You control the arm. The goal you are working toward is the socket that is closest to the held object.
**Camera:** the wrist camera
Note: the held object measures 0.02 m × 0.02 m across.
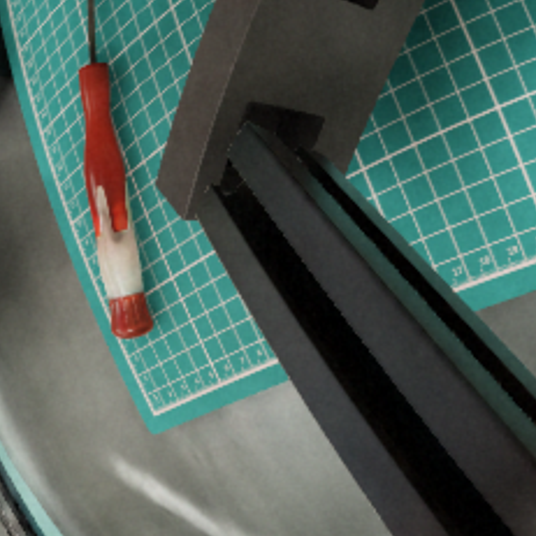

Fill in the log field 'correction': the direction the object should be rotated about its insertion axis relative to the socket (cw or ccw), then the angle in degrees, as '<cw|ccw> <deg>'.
ccw 10.2
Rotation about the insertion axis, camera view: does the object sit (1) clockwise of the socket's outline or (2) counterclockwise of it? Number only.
1
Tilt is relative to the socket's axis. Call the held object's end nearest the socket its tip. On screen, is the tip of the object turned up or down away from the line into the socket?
up
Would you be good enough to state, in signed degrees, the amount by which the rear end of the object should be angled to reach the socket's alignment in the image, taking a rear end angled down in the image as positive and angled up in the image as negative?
-6.3°
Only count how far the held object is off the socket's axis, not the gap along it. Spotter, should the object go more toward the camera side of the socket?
No
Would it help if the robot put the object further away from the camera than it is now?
Yes
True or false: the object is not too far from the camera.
True
